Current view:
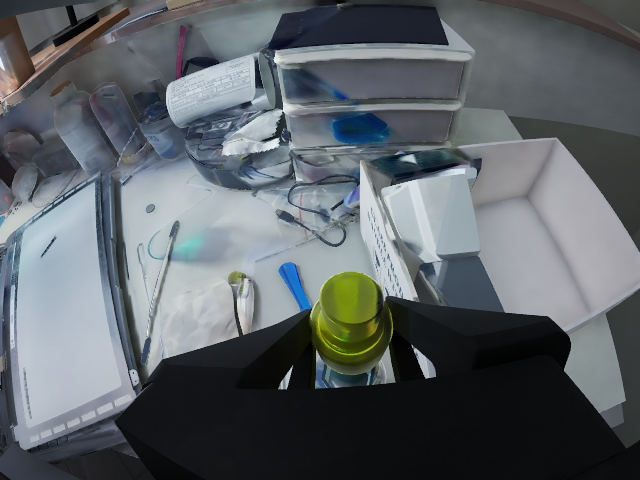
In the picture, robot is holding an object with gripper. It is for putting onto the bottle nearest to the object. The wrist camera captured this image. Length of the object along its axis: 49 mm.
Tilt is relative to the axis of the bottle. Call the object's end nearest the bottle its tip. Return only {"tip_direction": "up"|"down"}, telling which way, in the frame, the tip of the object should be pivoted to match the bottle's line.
{"tip_direction": "down"}
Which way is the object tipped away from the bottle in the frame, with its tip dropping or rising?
rising
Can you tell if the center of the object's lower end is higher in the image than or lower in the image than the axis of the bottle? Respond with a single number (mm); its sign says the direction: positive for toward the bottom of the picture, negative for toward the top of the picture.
-11.2
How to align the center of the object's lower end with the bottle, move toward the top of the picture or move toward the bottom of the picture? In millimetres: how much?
down, 11.2 mm
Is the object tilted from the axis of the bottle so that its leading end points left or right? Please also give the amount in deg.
0 deg
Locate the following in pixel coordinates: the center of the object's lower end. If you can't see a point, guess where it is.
(350, 340)
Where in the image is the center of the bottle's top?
(348, 373)
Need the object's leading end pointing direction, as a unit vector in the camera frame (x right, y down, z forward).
[0.08, 0.52, 0.85]
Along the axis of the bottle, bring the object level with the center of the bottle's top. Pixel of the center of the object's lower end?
(350, 348)
